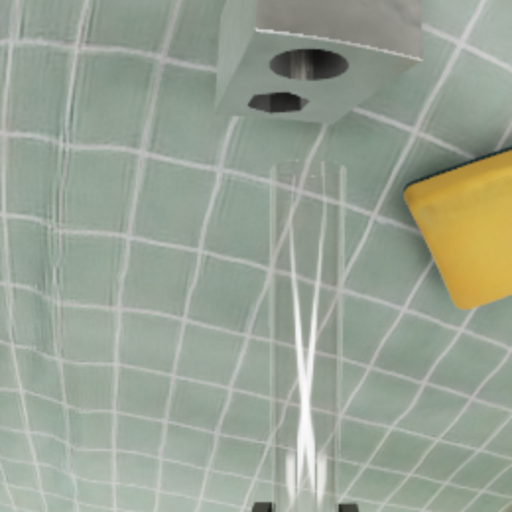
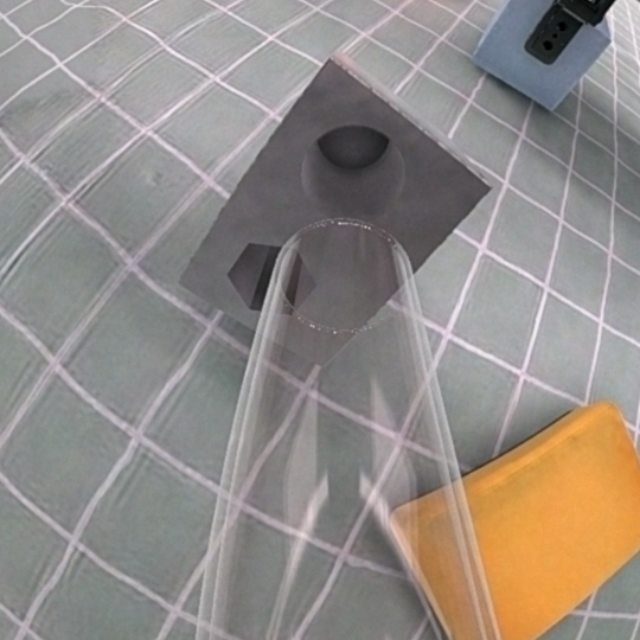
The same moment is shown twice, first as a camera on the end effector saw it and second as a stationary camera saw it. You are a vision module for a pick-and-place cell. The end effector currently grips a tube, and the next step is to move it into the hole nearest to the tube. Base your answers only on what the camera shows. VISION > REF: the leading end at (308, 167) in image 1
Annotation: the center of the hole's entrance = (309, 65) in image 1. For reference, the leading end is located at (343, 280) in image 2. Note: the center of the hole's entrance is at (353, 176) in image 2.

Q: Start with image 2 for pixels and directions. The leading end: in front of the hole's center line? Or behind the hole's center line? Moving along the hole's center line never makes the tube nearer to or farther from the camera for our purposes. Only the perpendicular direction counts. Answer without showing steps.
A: behind

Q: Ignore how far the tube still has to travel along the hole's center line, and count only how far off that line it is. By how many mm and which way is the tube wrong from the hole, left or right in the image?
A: 2 mm left

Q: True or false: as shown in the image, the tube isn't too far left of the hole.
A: False

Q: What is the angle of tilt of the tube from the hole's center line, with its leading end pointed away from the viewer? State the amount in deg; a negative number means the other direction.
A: -1
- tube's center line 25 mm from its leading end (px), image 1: (306, 257)
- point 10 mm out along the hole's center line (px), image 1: (308, 97)
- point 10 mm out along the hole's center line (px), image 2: (353, 194)
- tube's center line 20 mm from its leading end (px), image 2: (341, 383)
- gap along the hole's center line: 28 mm
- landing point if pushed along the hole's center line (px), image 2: (345, 203)
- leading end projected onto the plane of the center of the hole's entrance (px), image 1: (310, 74)

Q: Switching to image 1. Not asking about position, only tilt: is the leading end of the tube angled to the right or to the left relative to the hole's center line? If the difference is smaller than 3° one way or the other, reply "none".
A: none
